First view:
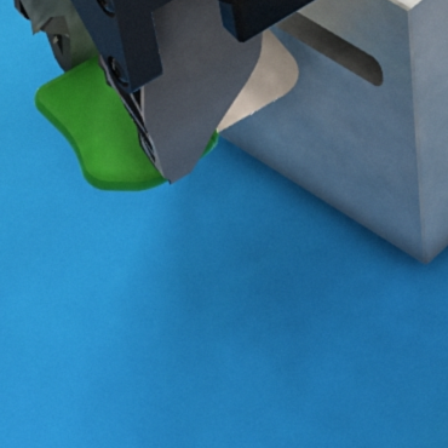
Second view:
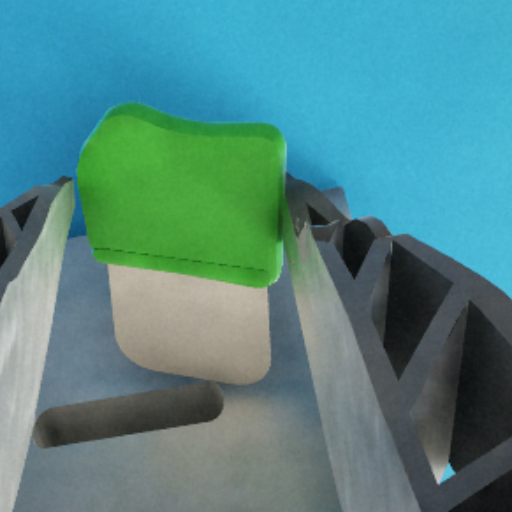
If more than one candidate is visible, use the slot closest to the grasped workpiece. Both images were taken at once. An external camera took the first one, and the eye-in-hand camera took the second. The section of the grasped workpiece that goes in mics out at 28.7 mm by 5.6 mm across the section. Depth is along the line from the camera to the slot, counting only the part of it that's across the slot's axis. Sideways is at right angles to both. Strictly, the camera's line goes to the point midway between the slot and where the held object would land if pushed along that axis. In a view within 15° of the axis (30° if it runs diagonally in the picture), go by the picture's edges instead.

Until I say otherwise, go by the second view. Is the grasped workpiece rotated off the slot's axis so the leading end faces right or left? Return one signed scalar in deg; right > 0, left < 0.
-9.4
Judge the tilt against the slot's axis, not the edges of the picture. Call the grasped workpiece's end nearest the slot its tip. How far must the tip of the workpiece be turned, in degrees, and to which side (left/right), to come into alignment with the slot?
9.4 degrees, right
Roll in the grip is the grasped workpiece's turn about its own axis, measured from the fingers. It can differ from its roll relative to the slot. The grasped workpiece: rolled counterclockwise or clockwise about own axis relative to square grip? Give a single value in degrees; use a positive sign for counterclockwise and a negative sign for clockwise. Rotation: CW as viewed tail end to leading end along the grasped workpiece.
-16.1
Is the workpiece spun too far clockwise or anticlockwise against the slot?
clockwise
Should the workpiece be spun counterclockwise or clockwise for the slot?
Counterclockwise
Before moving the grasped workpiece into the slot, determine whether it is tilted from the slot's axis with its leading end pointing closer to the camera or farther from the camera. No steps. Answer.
Farther
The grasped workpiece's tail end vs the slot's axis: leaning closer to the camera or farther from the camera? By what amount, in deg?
2.7° closer
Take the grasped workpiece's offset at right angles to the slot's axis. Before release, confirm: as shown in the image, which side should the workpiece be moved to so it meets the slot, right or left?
Left
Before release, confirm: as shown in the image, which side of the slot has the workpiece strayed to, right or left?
Right
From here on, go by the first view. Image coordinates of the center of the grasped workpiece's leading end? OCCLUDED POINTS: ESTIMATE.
x=272, y=32
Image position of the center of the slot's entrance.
x=322, y=40
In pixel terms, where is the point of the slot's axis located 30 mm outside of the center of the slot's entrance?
x=214, y=129
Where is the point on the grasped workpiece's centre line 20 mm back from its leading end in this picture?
x=189, y=82
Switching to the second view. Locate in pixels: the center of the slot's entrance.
x=127, y=414
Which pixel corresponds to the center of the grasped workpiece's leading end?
x=193, y=376
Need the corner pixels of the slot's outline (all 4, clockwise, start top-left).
x=37, y=410, x=222, y=378, x=225, y=419, x=29, y=450
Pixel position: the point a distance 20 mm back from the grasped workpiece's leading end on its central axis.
x=185, y=278
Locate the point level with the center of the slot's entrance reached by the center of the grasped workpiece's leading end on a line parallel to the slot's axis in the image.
x=196, y=387
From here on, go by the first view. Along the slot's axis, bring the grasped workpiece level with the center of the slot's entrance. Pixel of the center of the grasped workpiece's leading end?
x=280, y=26
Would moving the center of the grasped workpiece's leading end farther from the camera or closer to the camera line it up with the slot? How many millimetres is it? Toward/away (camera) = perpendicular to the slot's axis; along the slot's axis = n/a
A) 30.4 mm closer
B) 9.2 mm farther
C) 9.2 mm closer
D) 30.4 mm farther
C
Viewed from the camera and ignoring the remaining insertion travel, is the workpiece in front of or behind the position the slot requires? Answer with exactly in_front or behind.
behind
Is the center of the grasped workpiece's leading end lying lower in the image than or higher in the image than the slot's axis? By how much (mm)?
7.2 mm higher
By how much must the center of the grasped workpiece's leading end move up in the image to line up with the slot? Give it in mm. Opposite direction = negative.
-7.2
